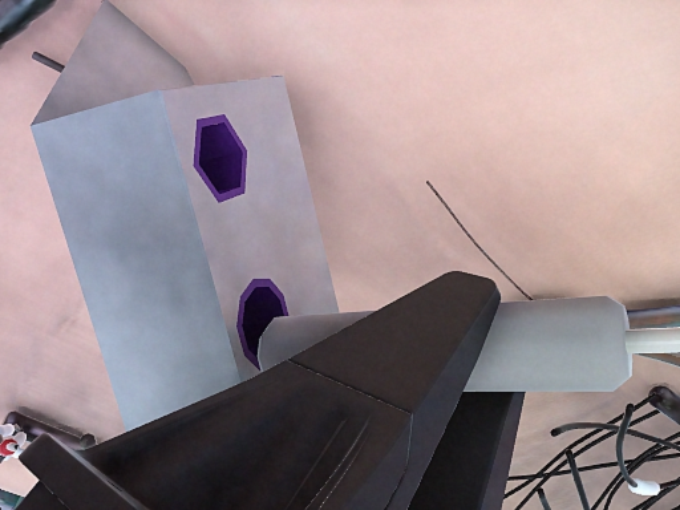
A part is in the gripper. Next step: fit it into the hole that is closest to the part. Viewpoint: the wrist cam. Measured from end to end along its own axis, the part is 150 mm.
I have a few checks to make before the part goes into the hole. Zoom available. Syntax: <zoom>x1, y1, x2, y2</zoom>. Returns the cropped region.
<zoom>110, 110, 510, 510</zoom>
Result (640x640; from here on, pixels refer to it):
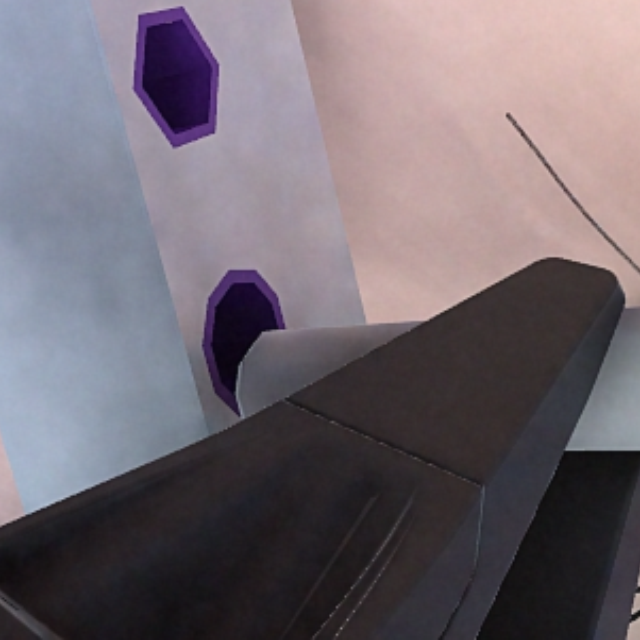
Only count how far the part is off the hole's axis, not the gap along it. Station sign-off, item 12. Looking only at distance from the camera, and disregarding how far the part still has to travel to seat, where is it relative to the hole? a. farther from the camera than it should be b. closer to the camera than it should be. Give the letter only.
b
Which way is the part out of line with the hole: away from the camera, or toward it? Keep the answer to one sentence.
It is out of line toward the camera.
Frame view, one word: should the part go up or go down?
up
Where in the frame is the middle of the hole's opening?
(247, 341)
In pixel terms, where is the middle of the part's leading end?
(262, 389)
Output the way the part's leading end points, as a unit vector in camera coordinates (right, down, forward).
[-0.87, 0.10, 0.48]
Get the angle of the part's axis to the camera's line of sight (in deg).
55 degrees
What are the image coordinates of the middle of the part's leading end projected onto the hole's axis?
(281, 339)
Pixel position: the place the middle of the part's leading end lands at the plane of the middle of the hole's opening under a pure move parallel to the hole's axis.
(227, 391)
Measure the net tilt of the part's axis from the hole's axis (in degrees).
1 degree
